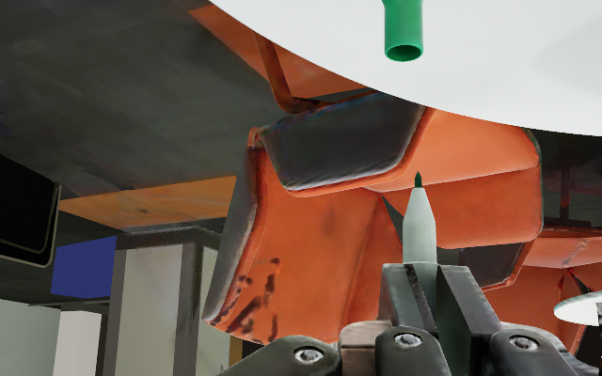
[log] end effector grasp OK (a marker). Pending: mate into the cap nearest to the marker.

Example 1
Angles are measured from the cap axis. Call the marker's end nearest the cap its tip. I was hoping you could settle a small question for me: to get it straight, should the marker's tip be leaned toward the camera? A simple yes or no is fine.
No

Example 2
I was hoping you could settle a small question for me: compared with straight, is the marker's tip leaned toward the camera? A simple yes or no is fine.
Yes

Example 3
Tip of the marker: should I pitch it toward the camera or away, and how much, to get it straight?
Away, 3°

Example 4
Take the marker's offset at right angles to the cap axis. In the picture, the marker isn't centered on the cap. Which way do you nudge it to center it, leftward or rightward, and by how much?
Leftward, 3.3 mm

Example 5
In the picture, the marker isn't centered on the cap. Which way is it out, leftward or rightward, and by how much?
Rightward, 3.3 mm

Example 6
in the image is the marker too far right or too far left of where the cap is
too far right
